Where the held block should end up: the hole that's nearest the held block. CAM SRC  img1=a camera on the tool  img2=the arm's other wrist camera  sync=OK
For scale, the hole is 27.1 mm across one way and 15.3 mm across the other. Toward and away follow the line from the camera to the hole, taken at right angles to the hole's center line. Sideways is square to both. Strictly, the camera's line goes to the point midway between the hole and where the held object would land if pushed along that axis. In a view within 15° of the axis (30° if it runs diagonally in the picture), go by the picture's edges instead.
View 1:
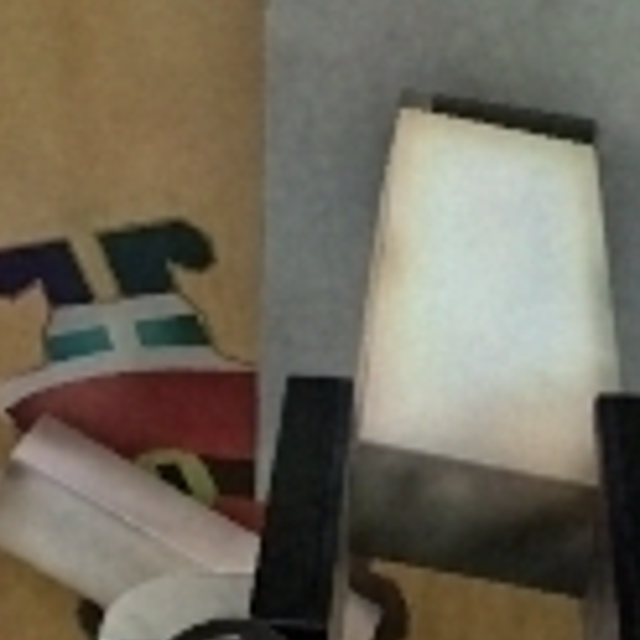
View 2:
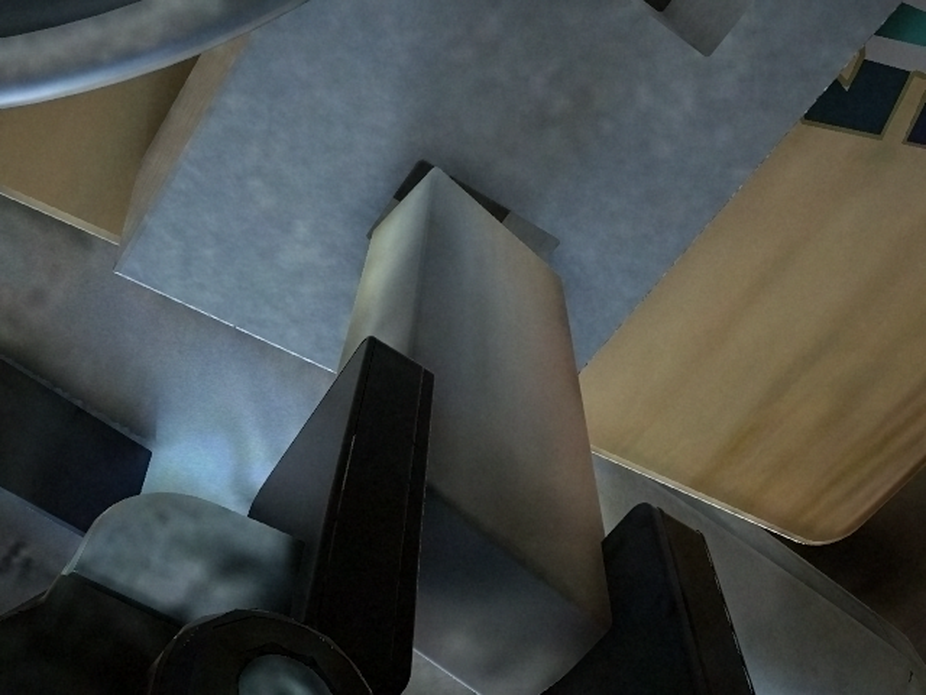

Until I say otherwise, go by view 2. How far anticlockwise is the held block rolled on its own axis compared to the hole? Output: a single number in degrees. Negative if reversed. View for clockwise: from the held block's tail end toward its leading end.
-8
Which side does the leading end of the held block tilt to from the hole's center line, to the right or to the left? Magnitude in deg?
Right, 7°
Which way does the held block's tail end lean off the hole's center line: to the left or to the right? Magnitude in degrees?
Left, 7°
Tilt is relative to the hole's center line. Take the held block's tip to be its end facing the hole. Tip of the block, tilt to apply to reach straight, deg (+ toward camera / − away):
9°
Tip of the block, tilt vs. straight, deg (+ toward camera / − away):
-9°
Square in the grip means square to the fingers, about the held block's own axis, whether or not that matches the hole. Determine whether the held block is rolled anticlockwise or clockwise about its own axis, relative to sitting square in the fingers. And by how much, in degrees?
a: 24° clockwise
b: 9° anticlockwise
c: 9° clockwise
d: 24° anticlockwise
c
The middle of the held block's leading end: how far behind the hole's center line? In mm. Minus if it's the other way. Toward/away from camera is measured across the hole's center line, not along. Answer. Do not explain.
-0.4
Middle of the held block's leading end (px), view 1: (486, 172)
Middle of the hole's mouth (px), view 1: (492, 155)
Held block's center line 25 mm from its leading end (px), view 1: (484, 264)
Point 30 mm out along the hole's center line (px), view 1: (439, 256)
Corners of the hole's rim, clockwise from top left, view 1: (399, 87), (597, 119), (584, 221), (392, 188)
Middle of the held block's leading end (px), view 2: (468, 255)
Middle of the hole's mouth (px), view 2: (465, 239)
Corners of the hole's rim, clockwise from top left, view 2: (420, 157), (562, 241), (505, 312), (364, 237)
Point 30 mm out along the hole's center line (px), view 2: (500, 348)
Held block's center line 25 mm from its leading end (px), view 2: (466, 330)
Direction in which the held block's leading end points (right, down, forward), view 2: [0.02, -0.47, 0.88]
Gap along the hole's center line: 5.5 mm
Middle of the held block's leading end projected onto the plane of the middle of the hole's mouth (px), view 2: (462, 237)
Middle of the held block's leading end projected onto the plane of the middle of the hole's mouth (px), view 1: (495, 156)
